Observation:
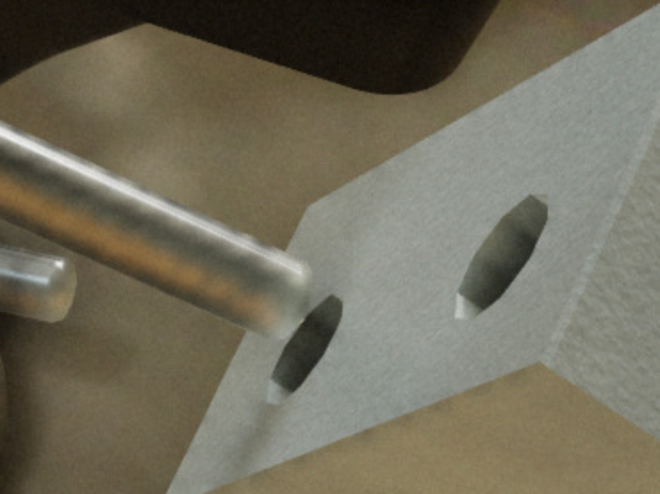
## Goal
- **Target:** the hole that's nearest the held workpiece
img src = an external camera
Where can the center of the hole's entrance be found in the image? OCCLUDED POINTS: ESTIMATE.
(304, 349)

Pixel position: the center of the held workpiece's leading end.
(298, 306)

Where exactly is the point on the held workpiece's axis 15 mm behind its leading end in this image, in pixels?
(141, 234)

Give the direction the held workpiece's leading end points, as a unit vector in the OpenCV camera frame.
[0.87, 0.37, 0.33]

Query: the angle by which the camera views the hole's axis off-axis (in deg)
74

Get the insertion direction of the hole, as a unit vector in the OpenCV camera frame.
[0.83, 0.51, 0.24]

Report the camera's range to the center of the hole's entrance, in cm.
23.2 cm

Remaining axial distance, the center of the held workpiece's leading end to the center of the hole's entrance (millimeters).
1.9 mm

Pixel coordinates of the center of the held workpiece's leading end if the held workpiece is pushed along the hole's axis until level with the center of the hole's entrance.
(316, 317)

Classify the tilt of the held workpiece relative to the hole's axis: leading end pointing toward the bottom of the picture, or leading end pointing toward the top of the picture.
Up

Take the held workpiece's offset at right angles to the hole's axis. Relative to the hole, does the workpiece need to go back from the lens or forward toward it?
Forward toward the lens, 2.1 mm.

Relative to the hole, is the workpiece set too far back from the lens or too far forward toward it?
Too far back from the lens, 2.1 mm.

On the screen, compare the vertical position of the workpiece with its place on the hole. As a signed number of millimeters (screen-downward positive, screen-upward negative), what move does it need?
+2.7 mm

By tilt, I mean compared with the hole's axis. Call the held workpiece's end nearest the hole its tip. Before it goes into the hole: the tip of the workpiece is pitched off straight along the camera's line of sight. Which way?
Away from the lens

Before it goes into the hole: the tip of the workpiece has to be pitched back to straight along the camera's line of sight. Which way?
Toward the lens

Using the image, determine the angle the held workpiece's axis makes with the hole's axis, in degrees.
10
